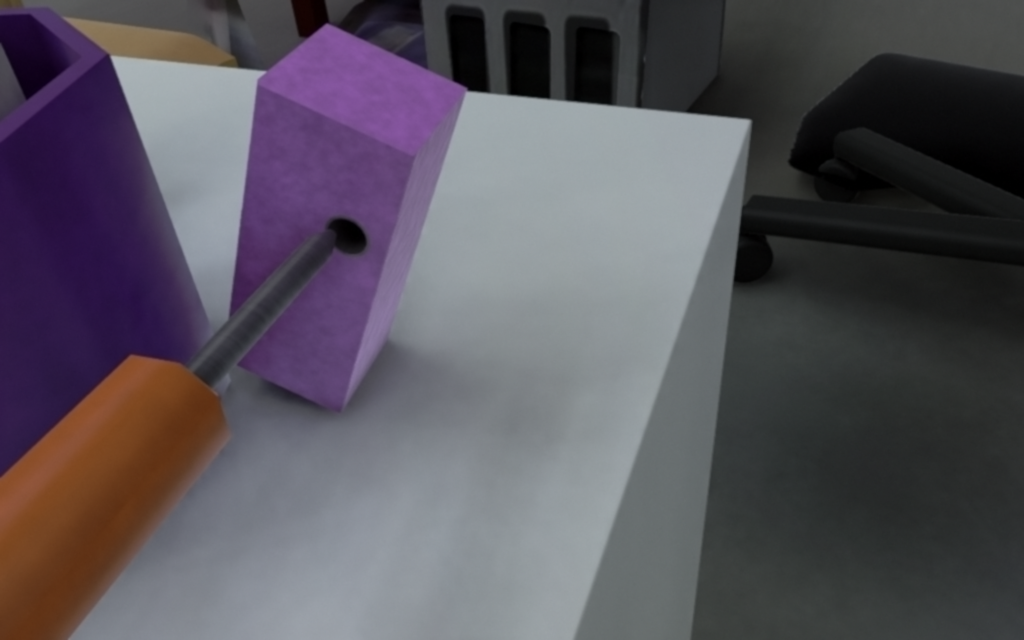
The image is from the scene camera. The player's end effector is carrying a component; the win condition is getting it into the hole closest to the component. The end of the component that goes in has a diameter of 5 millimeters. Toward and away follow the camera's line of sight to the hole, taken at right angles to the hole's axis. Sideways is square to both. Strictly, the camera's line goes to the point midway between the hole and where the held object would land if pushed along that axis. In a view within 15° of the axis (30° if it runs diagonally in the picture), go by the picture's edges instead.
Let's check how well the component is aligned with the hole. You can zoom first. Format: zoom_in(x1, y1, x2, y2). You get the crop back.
zoom_in(190, 130, 410, 350)
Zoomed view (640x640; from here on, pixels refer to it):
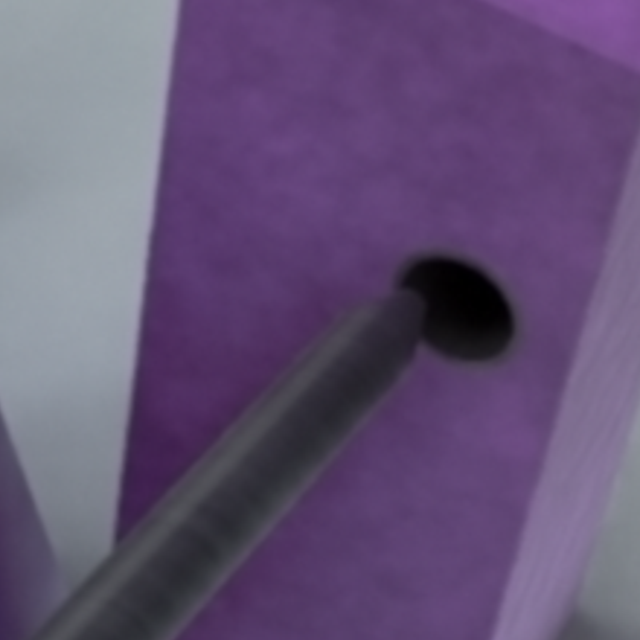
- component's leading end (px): [414, 300]
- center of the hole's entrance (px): [456, 310]
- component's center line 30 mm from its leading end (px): [139, 597]
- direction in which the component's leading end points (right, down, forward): [0.29, -0.57, 0.77]
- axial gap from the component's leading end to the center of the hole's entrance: 3.7 mm
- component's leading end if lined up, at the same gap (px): [430, 343]
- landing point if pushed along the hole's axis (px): [441, 267]
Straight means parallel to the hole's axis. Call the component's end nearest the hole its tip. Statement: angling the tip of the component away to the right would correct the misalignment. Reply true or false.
false
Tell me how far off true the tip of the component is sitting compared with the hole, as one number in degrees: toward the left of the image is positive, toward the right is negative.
-2°
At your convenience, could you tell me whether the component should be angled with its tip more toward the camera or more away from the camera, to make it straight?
Toward
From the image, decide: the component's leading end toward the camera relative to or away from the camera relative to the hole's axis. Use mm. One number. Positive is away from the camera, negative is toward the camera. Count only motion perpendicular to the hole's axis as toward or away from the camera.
-2.0
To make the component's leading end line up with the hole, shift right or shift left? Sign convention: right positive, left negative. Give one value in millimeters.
2.3
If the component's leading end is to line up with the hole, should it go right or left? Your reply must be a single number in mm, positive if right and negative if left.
2.3
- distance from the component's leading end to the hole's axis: 3.0 mm
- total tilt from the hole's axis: 3°
